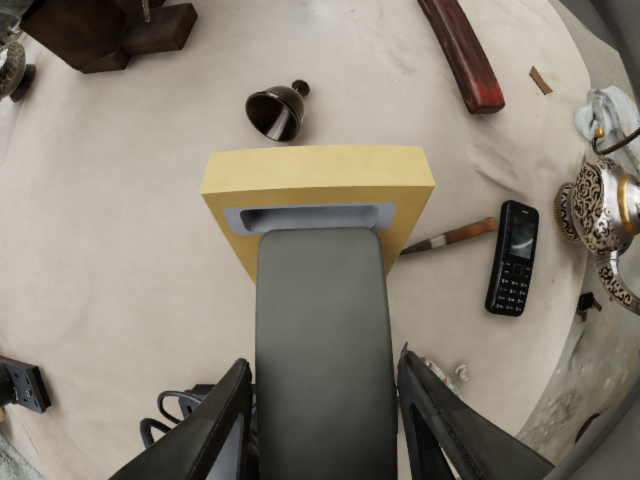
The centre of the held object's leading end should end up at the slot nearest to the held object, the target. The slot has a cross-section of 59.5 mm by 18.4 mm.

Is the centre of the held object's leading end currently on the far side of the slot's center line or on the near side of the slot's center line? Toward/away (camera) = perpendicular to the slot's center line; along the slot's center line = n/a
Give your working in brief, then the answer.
Leading end at (318, 231), slot at (309, 219)
Gap along the axis ≈ 1.9 mm
Pushed straight in, it lands at (318, 228)
Its miss has a component of 9.1 px to the far side
Scale that way ≈ 1.19 px/mm
Offset = 9.1 / 1.19 = 7.6 mm
So: far side
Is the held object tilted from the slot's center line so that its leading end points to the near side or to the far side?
near side
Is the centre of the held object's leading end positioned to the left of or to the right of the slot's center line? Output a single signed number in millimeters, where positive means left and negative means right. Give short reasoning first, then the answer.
Leading end at (318, 231), slot at (309, 219)
Gap along the axis ≈ 1.9 mm
Pushed straight in, it lands at (318, 228)
Its miss has a component of 8.9 px right
Scale that way ≈ 2.25 px/mm
Offset = 8.9 / 2.25 = 4.0 mm
So: -4.0
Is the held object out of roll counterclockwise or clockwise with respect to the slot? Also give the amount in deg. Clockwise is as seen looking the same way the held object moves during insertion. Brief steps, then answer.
Across its leading end, its midline runs from (267, 233) to (370, 230)
Matched to the slot, that would run from (267, 233) to (370, 229)
So it's rolled about 0°
So: 0 degrees
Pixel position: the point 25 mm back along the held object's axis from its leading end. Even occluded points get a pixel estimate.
(321, 285)
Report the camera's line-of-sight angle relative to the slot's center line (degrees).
57
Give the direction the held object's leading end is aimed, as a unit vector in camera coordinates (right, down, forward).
[-0.04, -0.91, 0.40]
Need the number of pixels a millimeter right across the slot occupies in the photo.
2.3
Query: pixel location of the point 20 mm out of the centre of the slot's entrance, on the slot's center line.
(310, 261)
